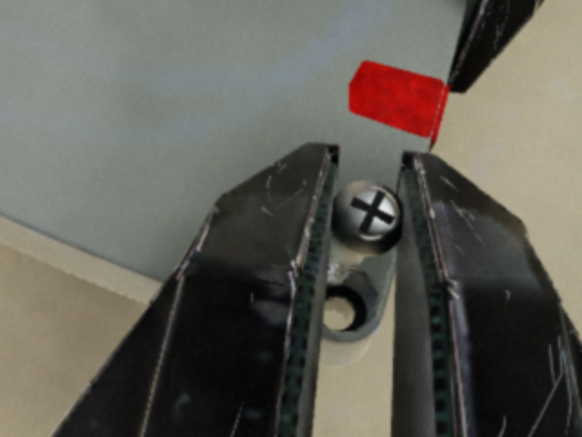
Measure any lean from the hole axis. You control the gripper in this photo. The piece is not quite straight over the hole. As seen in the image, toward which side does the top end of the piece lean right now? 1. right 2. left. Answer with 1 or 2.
1
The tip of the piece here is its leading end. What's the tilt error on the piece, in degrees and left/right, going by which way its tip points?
4° left
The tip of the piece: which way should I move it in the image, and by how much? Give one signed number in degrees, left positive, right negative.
-4°
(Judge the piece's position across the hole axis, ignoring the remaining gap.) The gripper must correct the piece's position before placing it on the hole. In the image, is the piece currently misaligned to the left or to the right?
To the left
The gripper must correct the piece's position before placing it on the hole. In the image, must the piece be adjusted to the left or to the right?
To the right
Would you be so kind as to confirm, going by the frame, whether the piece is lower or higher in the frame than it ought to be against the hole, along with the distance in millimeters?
Higher, 3.0 mm
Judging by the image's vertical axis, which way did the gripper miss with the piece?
Up
